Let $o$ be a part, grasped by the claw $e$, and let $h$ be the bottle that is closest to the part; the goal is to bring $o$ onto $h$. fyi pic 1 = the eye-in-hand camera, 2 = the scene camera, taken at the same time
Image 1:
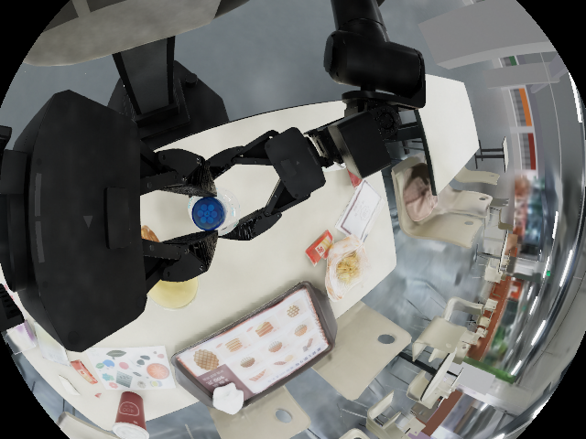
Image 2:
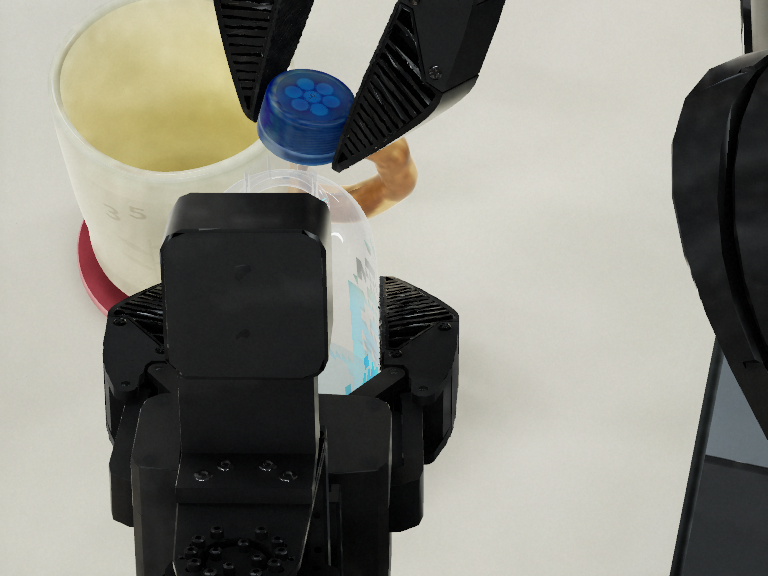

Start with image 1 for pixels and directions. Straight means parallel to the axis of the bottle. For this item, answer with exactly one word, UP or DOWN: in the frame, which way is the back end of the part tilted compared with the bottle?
UP
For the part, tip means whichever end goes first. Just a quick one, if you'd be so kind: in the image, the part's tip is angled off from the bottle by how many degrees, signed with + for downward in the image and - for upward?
+3°
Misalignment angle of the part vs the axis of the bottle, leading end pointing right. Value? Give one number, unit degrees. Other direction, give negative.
18
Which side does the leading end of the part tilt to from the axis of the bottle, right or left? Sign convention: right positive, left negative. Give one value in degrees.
18
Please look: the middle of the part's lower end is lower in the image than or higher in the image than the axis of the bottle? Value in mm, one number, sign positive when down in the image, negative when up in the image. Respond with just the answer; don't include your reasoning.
-1
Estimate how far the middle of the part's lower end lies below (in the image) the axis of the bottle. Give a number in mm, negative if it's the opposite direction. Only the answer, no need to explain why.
-1
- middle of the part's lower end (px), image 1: (210,213)
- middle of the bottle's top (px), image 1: (221,213)
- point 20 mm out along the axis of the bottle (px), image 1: (225,214)
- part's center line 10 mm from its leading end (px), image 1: (208,213)
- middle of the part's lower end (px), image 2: (302,134)
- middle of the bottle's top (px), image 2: (279,184)
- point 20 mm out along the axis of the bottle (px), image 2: (277,148)
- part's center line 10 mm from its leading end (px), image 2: (308,111)
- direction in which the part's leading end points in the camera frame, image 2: [-0.20, 0.71, 0.67]
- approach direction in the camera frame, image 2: [0.02, 0.55, 0.83]
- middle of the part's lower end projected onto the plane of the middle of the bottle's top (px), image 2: (304,158)
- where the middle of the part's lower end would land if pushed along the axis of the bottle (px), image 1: (209,212)
